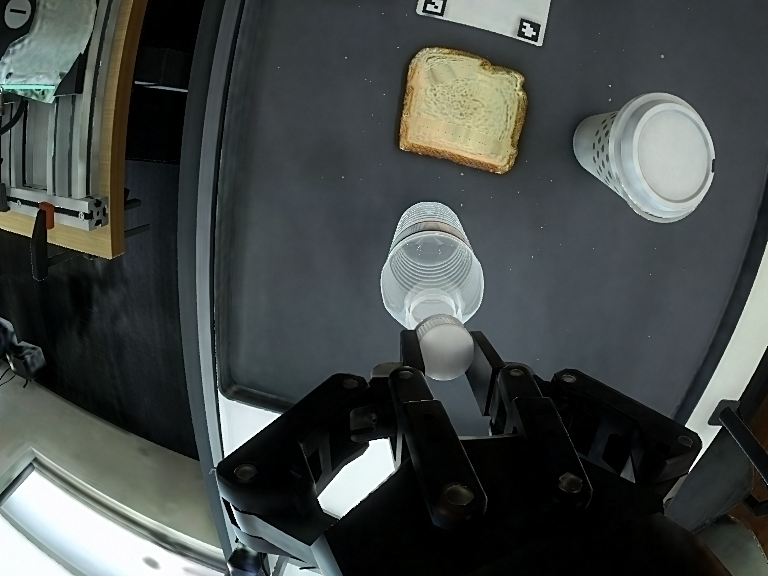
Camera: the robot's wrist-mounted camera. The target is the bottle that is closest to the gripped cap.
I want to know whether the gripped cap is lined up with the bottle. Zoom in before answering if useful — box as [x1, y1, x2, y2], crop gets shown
[360, 250, 490, 380]
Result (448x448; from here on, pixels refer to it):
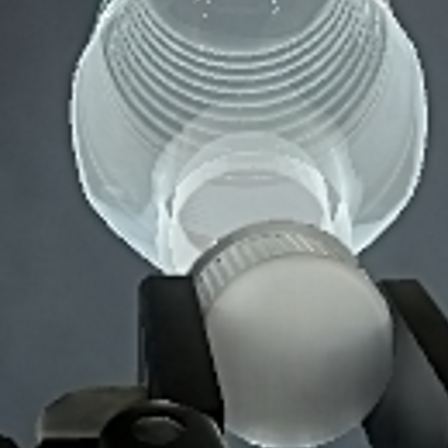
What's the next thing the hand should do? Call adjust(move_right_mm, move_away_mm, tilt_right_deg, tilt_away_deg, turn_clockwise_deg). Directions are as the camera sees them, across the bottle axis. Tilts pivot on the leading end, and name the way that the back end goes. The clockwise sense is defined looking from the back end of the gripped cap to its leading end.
adjust(-2.8, -8.2, -10, 13, 0)
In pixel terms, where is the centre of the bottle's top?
(251, 243)
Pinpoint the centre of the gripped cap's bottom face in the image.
(273, 318)
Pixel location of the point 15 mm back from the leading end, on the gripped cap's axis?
(295, 352)
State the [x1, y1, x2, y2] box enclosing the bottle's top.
[169, 167, 333, 315]
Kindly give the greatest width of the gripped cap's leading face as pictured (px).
205 px
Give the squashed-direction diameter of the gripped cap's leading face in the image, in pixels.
191 px
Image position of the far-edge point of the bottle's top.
(253, 315)
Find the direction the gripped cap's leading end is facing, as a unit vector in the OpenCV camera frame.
[-0.04, -0.14, 0.99]
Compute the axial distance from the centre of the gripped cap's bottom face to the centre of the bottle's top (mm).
6 mm
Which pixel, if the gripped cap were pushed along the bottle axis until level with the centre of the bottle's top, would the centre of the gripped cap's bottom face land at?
(272, 296)
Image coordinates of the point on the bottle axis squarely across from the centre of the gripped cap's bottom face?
(251, 264)
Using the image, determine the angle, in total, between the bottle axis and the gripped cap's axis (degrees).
15.8 degrees
